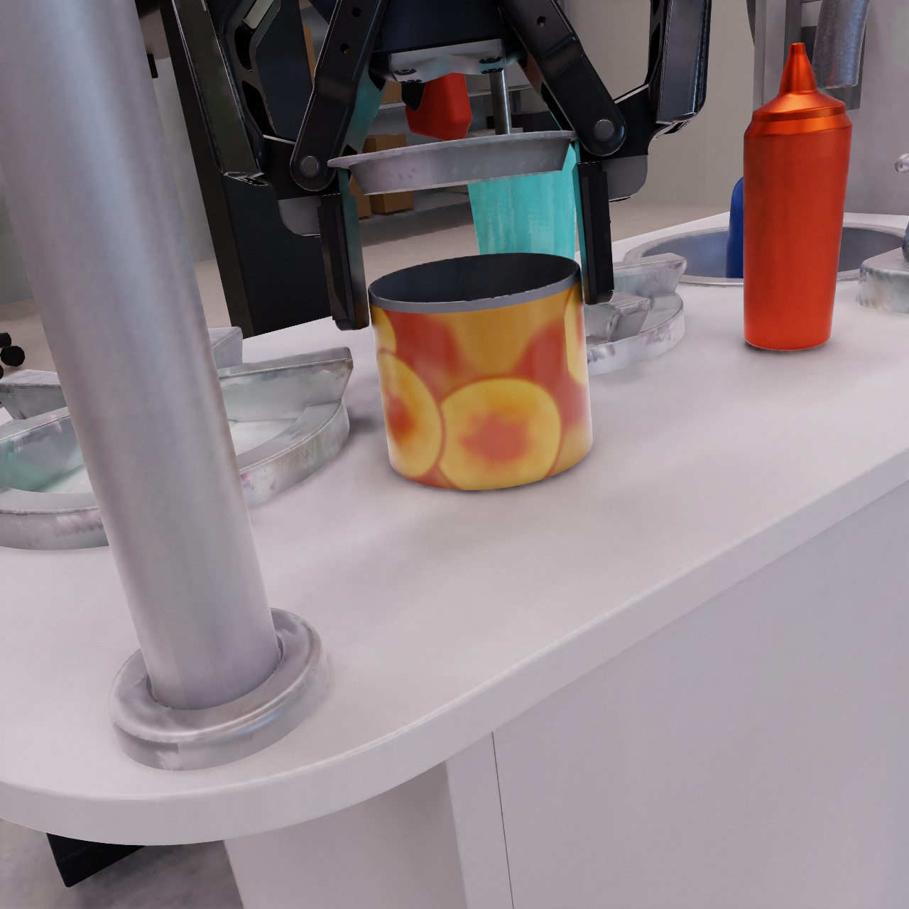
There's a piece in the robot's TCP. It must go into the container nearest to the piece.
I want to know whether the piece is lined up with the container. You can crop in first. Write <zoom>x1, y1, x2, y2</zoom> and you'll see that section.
<zoom>210, 10, 650, 450</zoom>
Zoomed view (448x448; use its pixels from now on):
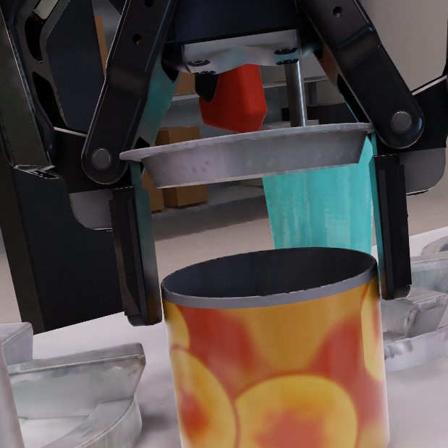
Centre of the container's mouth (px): (267, 270)
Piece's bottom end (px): (256, 176)
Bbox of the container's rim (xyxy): [163, 247, 373, 297]
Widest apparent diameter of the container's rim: 211 px
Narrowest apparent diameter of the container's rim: 44 px
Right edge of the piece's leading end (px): (360, 163)
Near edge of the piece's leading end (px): (256, 173)
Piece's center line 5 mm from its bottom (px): (254, 157)
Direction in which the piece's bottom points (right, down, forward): [0.11, 0.95, 0.29]
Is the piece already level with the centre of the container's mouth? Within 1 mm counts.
No
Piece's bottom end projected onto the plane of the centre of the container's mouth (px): (266, 271)
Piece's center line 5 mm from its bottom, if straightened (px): (254, 157)
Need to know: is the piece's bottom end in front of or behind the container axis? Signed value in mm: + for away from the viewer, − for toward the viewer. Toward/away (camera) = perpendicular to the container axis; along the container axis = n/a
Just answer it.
-1
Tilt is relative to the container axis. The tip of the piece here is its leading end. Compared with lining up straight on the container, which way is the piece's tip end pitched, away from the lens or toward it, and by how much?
Toward the lens, 7°
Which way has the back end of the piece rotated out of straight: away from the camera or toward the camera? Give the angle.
Away from the camera, 7°
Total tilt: 7°
